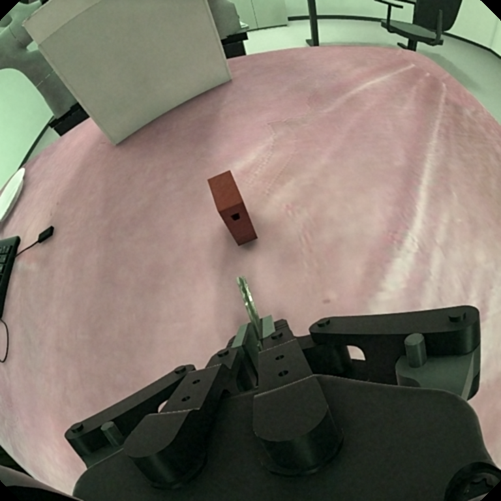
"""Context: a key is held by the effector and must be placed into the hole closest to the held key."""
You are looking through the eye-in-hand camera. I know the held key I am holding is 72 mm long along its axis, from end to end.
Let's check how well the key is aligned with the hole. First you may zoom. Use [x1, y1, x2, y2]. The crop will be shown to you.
[140, 180, 320, 360]
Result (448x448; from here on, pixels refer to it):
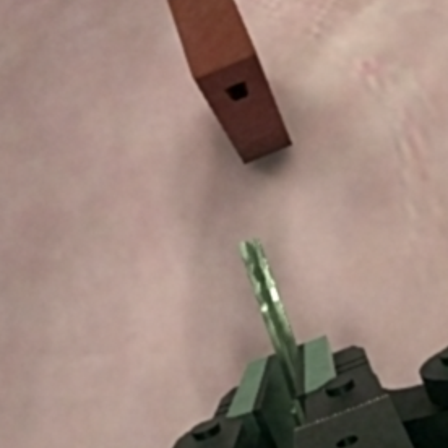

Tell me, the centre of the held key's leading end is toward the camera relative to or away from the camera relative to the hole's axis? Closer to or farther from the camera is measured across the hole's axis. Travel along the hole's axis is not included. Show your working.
Leading end at (249, 240), hole at (238, 92)
Gap along the axis ≈ 35.6 mm
Pushed straight in, it lands at (208, 122)
Its miss has a component of 19.0 px away from the camera
Scale that way ≈ 2.11 px/mm
Offset = 19.0 / 2.11 = 9.0 mm
Final answer: away

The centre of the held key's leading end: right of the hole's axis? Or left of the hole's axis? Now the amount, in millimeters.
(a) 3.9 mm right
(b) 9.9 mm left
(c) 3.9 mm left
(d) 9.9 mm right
b

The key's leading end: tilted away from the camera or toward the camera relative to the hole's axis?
toward
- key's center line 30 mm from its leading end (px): (291, 358)
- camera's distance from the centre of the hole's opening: 15.0 cm
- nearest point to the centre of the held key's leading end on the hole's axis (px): (284, 213)
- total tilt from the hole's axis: 5 deg
